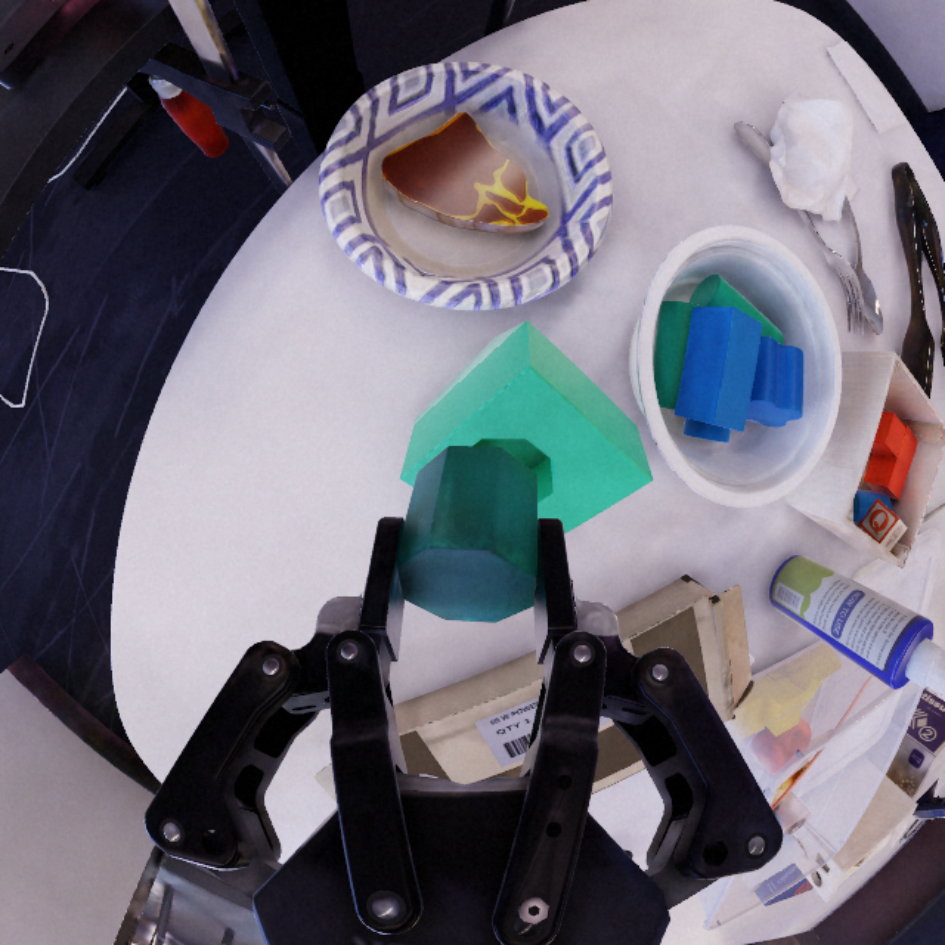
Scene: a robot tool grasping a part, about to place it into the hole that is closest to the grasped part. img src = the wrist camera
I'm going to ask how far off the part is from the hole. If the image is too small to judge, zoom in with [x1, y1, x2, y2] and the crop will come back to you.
[300, 240, 740, 680]
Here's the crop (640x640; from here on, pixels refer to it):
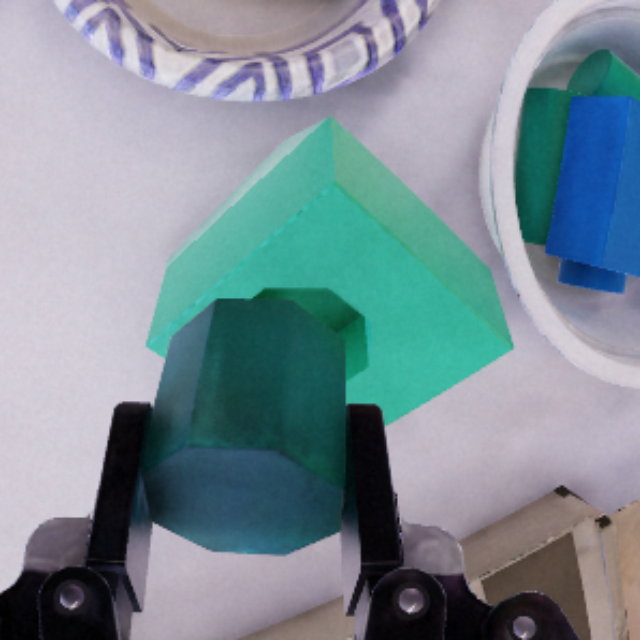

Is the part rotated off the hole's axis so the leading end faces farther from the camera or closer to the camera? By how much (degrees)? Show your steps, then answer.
Leading end at x=259, y=362
30 mm back along its center line: x=245, y=470
If it were straight, that would be at x=249, y=469
The difference has a component of 1.1 px farther from the camera
At about 2.9 px/mm, that's 1.1 / 2.9 = 0.4 mm
Its back end leans asin(0.4 / 30) = 1° that way, so its leading end points closer to the camera
Answer: 1° closer

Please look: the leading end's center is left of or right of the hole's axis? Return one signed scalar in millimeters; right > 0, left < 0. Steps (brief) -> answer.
Leading end at x=259, y=362, hole at x=297, y=345
Gap along the axis ≈ 27.4 mm
Pushed straight in, it lands at x=265, y=287
Its miss has a component of 35.1 px left
Scale that way ≈ 3.73 px/mm
Offset = 35.1 / 3.73 = 9.4 mm
Answer: -9.4

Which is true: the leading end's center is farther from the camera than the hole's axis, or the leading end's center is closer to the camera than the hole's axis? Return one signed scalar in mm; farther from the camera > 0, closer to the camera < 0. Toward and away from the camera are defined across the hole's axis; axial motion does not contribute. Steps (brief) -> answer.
Leading end at x=259, y=362, hole at x=297, y=345
Gap along the axis ≈ 27.4 mm
Pushed straight in, it lands at x=265, y=287
Its miss has a component of 55.9 px closer to the camera
Scale that way ≈ 2.79 px/mm
Offset = 55.9 / 2.79 = 20.0 mm
Answer: -20.0
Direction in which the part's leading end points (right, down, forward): [0.10, -0.69, 0.72]
